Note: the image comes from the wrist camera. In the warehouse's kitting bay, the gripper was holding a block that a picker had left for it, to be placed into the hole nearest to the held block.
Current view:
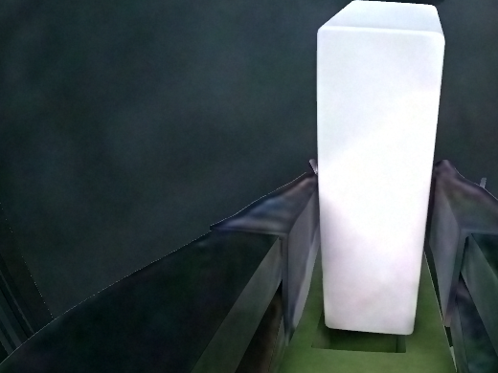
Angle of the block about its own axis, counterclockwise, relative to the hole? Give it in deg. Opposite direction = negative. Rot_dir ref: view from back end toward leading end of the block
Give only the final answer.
-3

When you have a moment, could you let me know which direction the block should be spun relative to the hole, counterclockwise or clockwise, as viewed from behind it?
Counterclockwise

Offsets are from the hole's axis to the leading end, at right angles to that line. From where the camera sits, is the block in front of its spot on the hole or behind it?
behind

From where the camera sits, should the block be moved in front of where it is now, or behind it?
in front

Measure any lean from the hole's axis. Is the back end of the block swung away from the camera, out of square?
No

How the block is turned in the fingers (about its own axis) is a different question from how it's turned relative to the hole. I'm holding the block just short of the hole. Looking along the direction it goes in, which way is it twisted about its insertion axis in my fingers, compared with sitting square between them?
Clockwise

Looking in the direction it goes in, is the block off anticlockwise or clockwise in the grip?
clockwise
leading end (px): (375, 281)
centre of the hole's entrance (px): (362, 314)
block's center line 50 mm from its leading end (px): (383, 100)
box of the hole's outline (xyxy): [310, 285, 406, 353]
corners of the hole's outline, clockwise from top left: (329, 285), (400, 289), (406, 353), (310, 347)
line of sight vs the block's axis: 47 degrees
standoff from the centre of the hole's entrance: 0.84 cm
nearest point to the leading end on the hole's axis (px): (363, 286)
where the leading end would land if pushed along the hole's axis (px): (374, 309)
